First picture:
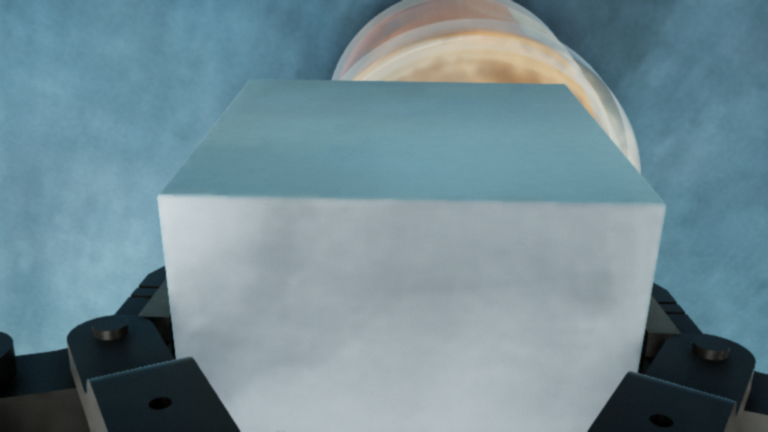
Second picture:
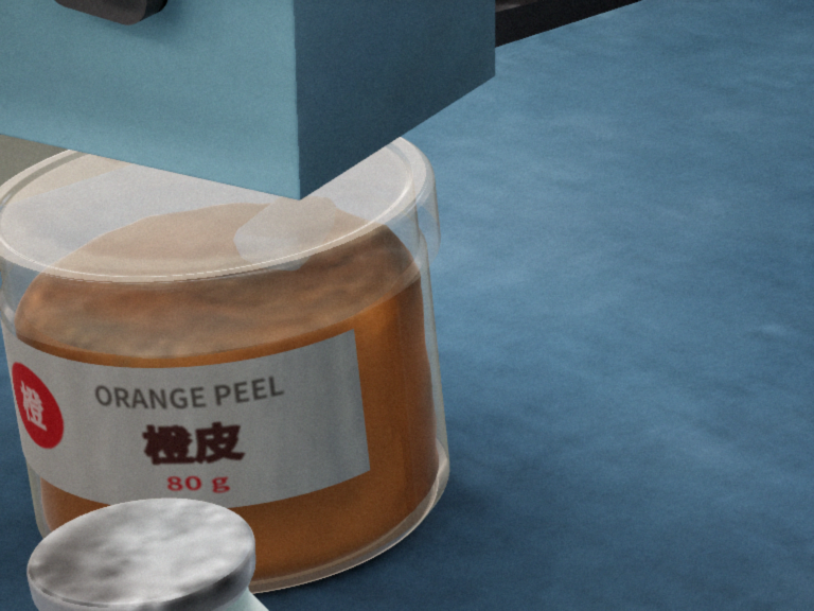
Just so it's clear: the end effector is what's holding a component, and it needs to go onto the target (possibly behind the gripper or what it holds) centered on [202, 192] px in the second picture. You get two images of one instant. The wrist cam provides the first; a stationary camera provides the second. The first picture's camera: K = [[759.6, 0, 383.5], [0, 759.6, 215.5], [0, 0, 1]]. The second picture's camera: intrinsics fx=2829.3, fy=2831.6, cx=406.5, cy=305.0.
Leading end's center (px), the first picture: (403, 225)
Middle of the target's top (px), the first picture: (470, 202)
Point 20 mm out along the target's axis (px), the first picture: (478, 242)
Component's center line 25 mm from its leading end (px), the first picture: (404, 274)
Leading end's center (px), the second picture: (243, 103)
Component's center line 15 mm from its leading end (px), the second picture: (240, 27)
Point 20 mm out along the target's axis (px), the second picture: (188, 90)
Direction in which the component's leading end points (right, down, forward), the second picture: [0.01, 0.91, 0.42]
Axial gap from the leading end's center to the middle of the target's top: 11 mm
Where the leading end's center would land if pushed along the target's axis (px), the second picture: (251, 160)
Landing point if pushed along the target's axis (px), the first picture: (403, 203)
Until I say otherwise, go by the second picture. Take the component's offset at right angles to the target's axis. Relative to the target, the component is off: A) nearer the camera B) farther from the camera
B
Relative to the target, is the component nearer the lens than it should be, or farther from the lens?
Farther
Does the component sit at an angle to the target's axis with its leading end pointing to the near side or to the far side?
Far side
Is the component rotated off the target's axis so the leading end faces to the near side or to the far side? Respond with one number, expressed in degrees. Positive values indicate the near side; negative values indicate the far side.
-2
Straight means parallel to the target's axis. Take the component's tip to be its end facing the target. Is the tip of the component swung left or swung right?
It's swung left.
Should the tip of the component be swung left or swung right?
It should be swung right.
